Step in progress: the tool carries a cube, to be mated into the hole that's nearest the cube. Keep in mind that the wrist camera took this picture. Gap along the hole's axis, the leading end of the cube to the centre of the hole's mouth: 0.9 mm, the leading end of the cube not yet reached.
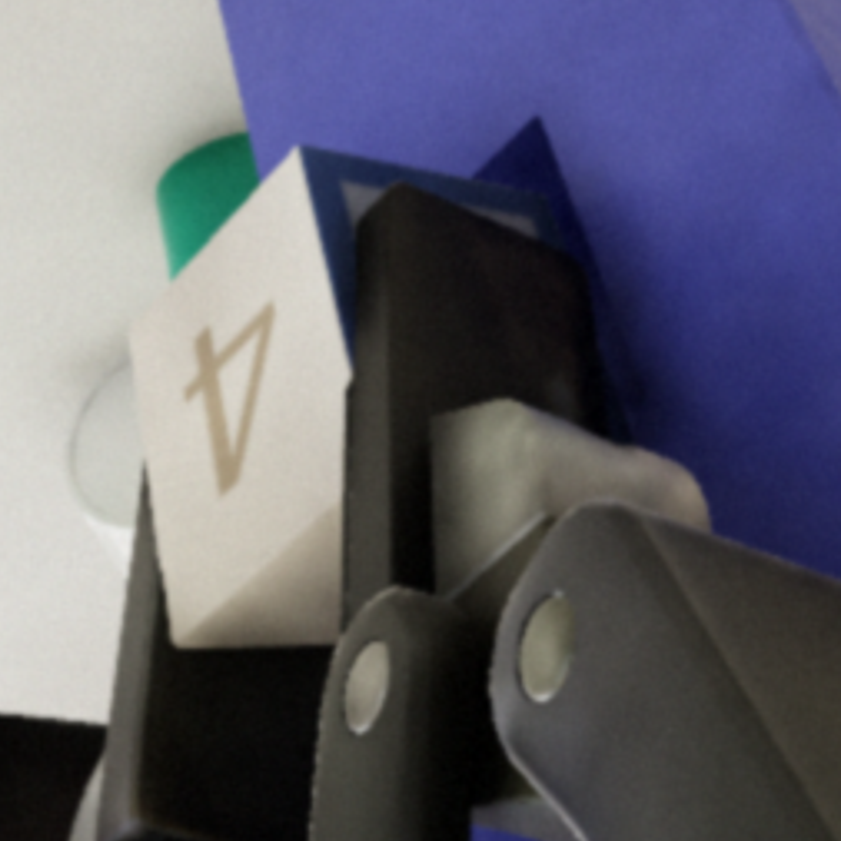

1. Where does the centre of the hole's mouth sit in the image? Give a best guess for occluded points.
x=491, y=334

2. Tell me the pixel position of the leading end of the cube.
x=499, y=412

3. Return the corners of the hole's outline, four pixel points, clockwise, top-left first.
x=364, y=283, x=538, y=112, x=648, y=398, x=441, y=568

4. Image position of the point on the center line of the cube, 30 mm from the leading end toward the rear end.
x=235, y=388

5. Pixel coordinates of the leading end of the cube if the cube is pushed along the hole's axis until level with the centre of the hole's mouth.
x=506, y=413

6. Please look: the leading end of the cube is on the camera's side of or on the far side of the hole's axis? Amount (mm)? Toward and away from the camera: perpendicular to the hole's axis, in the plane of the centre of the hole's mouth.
camera's side, 3.1 mm

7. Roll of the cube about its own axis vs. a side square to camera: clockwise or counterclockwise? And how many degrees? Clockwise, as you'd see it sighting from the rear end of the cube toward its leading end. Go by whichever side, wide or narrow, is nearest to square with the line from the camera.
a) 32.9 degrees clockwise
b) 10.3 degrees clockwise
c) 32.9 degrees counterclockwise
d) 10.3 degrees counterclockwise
c

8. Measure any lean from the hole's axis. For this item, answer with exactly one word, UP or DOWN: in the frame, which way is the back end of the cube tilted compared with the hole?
UP

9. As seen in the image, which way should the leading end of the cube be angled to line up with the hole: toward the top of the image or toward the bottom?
top

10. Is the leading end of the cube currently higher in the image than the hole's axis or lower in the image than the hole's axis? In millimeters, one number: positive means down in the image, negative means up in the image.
7.1

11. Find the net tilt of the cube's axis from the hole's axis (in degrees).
1.6 degrees

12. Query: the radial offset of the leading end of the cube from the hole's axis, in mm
7.8 mm
